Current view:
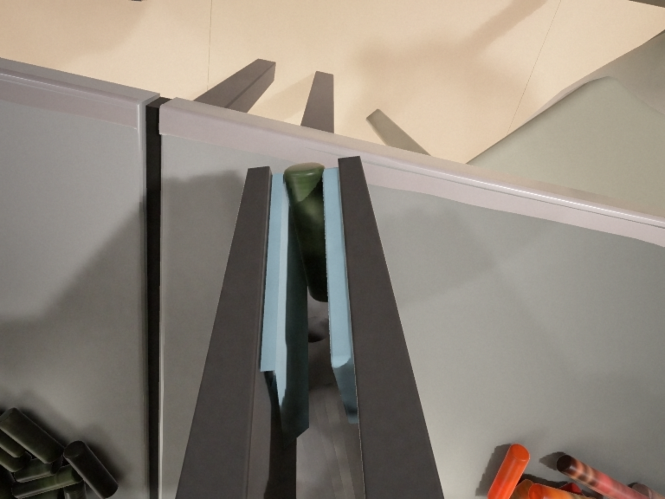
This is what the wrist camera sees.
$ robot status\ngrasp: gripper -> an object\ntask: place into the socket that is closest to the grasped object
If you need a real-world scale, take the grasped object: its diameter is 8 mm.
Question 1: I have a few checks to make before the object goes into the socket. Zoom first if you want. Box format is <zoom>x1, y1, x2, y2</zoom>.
<zoom>190, 140, 460, 410</zoom>
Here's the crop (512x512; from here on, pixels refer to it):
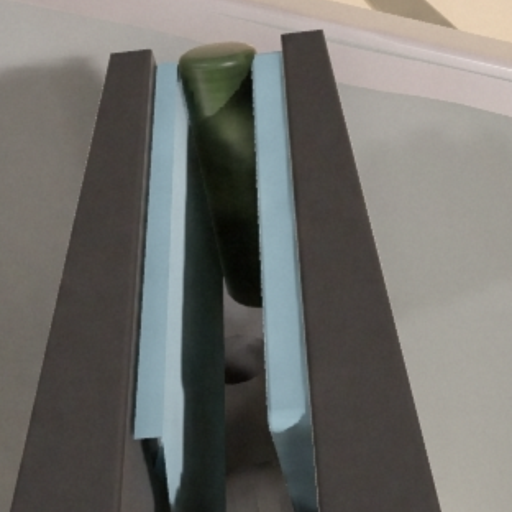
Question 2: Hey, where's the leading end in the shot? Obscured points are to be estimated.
(261, 293)
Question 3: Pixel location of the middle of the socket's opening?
(235, 358)
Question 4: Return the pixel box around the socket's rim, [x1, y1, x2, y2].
[198, 334, 272, 384]
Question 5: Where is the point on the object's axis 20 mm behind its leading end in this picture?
(237, 162)
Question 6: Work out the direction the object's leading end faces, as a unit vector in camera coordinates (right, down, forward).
[0.12, 0.77, 0.62]
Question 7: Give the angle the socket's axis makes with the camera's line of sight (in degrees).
51
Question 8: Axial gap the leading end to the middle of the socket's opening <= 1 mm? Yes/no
no
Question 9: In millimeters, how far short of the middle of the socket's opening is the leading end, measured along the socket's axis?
8 mm
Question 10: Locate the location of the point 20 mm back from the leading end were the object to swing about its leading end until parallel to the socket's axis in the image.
(235, 148)
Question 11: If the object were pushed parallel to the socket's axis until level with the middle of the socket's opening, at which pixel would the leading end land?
(269, 342)
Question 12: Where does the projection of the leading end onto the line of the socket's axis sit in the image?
(224, 308)
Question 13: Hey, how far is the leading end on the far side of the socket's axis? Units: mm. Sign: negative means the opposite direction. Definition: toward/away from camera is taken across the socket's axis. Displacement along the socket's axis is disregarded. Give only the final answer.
2
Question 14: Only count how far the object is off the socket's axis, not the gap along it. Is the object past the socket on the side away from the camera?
Yes
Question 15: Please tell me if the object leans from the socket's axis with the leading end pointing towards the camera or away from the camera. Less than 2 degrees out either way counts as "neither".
away
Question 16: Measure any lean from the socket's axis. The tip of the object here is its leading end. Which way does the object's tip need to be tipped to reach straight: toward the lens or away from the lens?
Toward the lens, by 9°.
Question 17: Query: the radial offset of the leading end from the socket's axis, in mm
5
